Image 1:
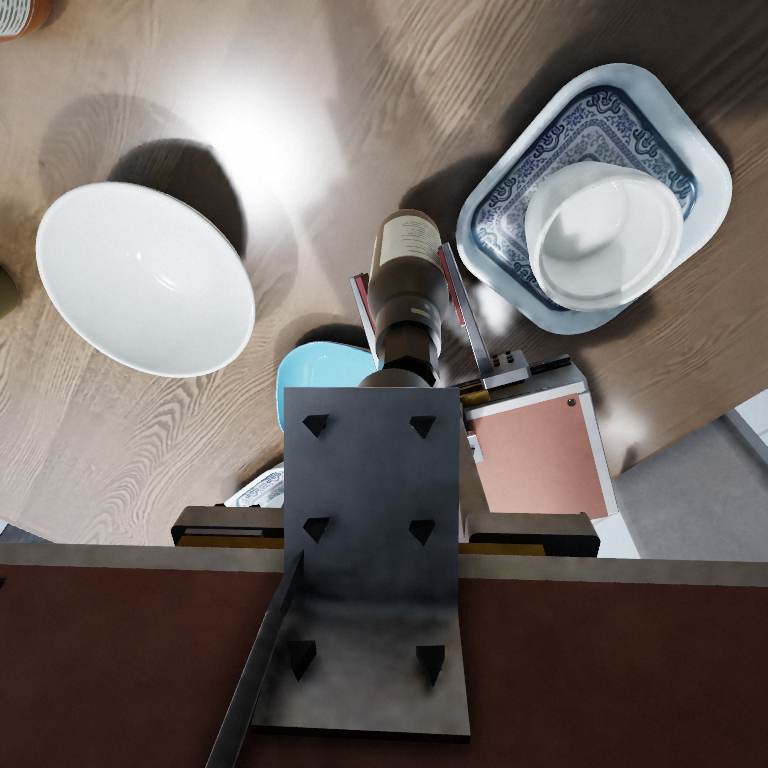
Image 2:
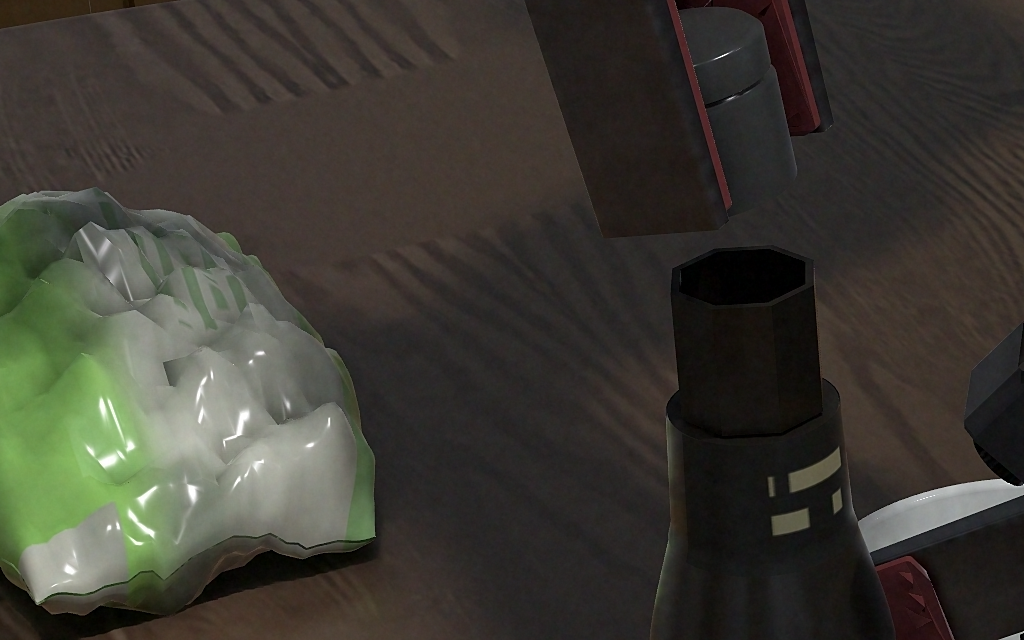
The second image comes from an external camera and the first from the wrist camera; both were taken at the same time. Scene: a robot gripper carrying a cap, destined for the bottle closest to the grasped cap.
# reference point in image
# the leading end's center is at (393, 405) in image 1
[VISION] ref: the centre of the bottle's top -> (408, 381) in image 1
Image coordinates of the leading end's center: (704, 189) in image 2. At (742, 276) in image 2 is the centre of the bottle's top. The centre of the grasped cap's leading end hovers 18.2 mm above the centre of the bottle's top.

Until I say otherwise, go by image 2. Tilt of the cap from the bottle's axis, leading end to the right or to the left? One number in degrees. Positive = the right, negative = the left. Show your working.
Leading end at (704, 189)
10 mm back along its center line: (692, 133)
If it were straight, that would be at (700, 133)
The difference has a component of 7.6 px to the left
At about 6.08 px/mm, that's 7.6 / 6.08 = 1.2 mm
Its rear end leans asin(1.2 / 10) = 7° that way, so its leading end points to the right
So: +7

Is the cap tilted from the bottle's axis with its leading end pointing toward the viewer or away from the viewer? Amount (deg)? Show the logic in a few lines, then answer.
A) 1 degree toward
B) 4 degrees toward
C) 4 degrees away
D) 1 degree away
If it were straight, the cap would be seen about 66° from end-on
It's seen about 70° from end-on
Its rear end leans 70 - 66 = 4° away from the viewer, so its leading end points toward the viewer
So: B

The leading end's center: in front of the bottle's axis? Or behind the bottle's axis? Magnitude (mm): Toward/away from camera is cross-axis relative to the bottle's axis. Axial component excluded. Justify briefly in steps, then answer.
Image 2: leading end at (704, 189), bottle at (742, 276)
Image 1: leading end at (393, 405), bottle at (408, 381)
Let g be the gap along the axis, d the offset away from image 2's camera, and s the offset to the right in image 2
s ≈ -4.9 mm
In image 2 it looks 14.9 mm out along the axis: 0.91 g + 0.42 d = 14.9
In image 1 it looks -5.5 mm across the axis (right is positive): 0.88 d + 0.47 s = -5.5
Solving: g = 18.1 mm, d = -3.6 mm
So: 3.6 mm in front
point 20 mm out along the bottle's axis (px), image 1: (408, 413)
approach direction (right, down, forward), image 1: [0.04, -0.61, 0.79]
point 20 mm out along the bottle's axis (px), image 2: (733, 167)
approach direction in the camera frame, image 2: [0.10, 0.90, 0.43]
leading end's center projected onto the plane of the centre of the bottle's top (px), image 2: (713, 287)
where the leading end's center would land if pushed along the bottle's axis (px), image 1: (394, 376)
